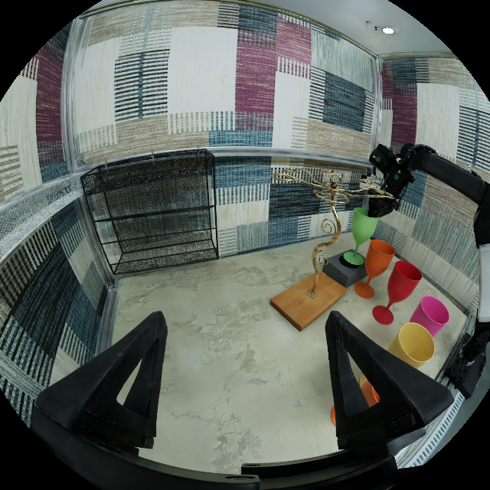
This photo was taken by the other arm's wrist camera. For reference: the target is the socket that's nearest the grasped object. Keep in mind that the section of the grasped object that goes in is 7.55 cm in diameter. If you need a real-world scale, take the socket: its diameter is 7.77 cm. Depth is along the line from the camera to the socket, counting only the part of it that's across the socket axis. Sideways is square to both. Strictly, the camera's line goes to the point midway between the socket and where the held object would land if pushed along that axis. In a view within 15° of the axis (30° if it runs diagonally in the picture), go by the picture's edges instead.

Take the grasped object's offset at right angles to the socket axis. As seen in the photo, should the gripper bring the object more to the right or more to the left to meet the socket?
It should bring it more to the left.
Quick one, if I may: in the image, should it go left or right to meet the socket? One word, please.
left
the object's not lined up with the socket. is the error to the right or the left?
to the right
